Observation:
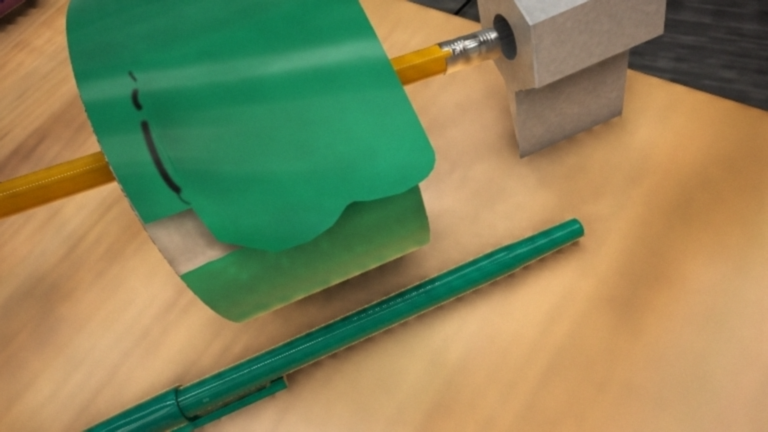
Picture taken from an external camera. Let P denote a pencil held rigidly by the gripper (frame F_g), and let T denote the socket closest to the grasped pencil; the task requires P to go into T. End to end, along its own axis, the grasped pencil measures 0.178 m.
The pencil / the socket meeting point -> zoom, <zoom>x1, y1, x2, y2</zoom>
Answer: <zoom>400, 0, 570, 170</zoom>
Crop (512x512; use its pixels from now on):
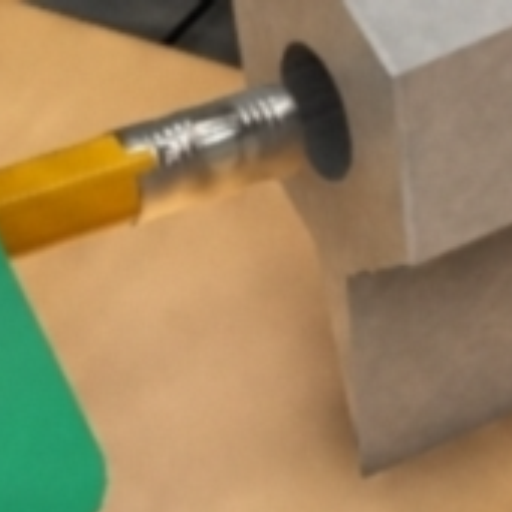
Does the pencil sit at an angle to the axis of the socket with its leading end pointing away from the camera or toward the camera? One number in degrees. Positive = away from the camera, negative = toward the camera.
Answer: 7
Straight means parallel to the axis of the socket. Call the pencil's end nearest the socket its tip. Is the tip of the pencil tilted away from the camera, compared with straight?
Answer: Yes
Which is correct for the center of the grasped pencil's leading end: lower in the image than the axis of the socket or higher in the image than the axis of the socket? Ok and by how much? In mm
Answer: 0.2 mm lower
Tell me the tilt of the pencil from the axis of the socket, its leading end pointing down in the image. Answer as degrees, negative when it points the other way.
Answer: 5
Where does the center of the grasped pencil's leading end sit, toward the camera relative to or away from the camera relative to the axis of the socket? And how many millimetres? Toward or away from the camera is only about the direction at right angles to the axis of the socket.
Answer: 0.8 mm toward
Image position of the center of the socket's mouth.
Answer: [314, 112]
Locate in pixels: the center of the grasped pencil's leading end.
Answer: [280, 129]
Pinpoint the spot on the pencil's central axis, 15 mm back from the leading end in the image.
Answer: [120, 181]
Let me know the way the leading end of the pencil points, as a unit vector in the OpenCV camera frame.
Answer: [0.92, -0.35, 0.19]
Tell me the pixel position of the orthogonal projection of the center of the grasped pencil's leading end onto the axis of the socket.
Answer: [276, 128]
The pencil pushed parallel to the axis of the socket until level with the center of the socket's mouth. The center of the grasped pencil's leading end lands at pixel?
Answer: [318, 113]
